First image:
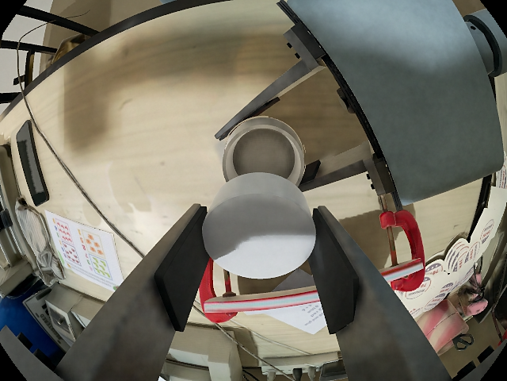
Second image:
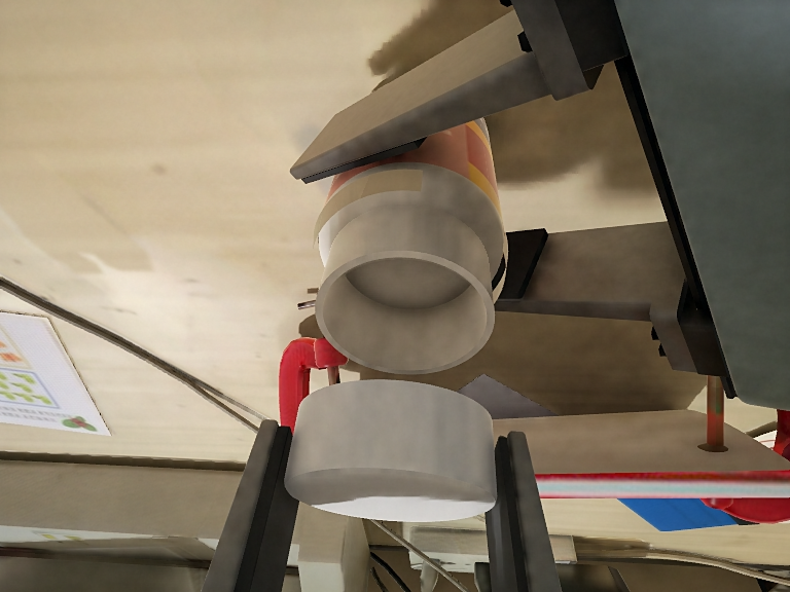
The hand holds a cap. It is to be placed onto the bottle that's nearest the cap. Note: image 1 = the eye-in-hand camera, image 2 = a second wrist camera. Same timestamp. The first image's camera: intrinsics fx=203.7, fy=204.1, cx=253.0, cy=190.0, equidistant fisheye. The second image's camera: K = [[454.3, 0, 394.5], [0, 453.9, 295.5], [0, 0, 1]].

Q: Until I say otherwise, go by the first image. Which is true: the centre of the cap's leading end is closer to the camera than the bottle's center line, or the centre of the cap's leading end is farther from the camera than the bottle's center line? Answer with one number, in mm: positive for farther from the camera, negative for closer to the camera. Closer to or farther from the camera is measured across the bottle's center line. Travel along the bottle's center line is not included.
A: 24.6

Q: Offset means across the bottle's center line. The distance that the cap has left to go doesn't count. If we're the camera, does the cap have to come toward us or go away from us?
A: toward us

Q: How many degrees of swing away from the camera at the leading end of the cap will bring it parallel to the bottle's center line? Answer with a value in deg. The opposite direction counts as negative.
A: 9.5
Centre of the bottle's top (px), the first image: (263, 166)
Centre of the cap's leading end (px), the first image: (259, 218)
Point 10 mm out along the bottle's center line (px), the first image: (263, 170)
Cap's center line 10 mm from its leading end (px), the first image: (259, 230)
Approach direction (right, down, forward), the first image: [0.05, -0.31, 0.95]
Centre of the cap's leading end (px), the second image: (394, 423)
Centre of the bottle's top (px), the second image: (403, 321)
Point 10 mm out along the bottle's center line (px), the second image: (401, 351)
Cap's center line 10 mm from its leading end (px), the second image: (392, 460)
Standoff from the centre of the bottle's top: 15.1 mm
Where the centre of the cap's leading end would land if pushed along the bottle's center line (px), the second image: (398, 377)
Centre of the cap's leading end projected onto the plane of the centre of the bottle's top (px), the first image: (260, 207)

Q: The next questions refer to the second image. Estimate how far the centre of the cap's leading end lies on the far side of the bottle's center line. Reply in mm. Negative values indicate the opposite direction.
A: 24.6

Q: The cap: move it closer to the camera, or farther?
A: Closer
